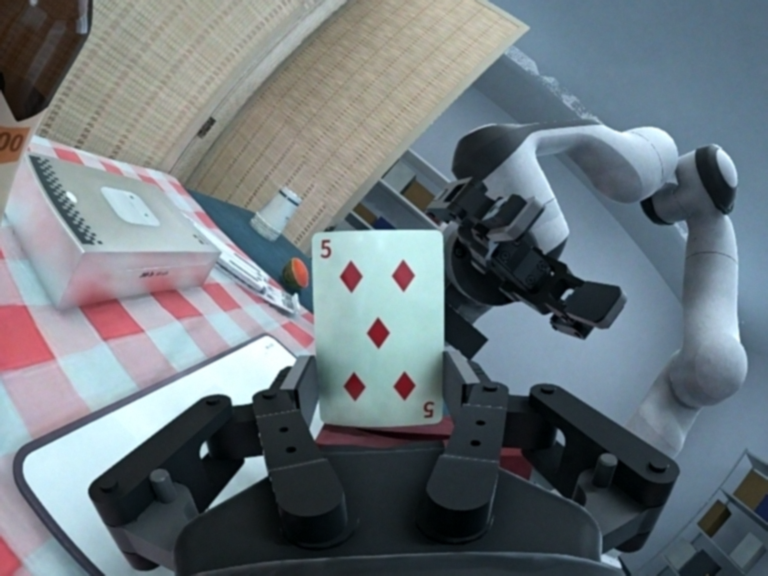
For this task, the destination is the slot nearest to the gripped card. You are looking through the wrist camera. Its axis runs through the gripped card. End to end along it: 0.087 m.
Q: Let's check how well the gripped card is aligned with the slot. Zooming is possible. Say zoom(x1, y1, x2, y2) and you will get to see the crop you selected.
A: zoom(150, 120, 500, 470)
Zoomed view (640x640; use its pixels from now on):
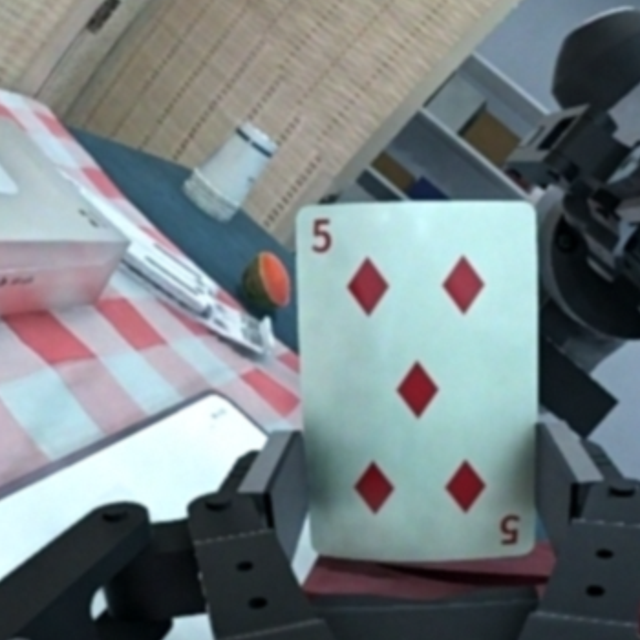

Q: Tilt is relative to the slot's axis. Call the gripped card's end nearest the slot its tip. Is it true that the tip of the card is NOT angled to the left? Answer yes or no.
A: yes

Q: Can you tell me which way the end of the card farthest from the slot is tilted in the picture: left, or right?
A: Left

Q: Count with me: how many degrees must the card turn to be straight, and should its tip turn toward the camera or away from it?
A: 4 degrees, toward the camera.

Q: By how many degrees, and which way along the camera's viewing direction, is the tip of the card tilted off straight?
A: 4° away from the camera

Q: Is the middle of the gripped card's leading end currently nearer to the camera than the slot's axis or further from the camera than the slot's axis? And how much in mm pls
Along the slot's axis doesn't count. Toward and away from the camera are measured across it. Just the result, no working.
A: 4.6 mm nearer

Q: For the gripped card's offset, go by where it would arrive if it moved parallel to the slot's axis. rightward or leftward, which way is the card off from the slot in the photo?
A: leftward

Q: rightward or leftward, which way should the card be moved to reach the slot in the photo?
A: rightward
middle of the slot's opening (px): x=494, y=579
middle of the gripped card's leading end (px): x=421, y=558
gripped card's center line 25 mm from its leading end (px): x=419, y=464
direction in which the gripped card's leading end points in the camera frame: [0.02, 1.00, 0.05]
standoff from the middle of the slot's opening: 5.8 mm
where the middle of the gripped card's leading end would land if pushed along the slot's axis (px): x=419, y=579
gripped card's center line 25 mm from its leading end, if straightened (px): x=429, y=462
